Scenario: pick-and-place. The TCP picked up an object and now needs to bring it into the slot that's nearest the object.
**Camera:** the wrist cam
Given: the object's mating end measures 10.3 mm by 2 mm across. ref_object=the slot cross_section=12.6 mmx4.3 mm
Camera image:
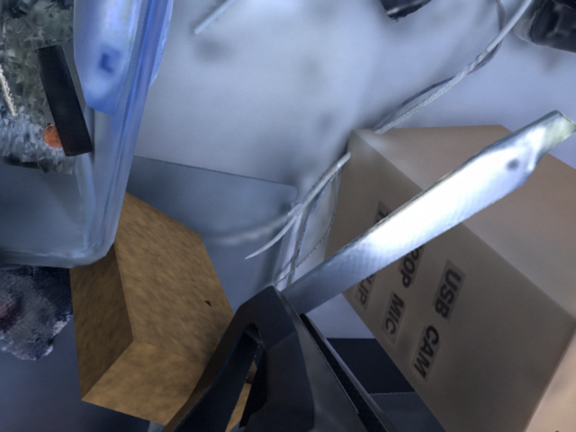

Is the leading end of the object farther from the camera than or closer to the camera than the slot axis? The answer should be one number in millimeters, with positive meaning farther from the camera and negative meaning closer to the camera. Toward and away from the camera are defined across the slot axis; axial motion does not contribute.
2.4
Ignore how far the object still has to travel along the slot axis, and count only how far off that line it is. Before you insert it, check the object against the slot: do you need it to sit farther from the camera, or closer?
Closer
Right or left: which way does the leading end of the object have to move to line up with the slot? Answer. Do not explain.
right
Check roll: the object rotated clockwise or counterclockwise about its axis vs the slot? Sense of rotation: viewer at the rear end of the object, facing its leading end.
clockwise
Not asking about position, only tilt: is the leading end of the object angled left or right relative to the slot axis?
left
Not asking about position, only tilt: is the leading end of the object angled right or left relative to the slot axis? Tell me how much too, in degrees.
12.9° left
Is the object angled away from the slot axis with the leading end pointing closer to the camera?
no
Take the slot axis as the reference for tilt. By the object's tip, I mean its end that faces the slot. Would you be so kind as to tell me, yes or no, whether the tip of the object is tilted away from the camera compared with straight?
Yes
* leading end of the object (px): (228,344)
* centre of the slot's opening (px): (227,352)
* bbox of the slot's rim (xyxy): [210, 341, 243, 363]
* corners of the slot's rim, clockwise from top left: (210,341), (239,353), (243,363), (214,351)
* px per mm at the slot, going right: 3.2
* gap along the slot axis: 1.1 mm
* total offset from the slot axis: 2.8 mm
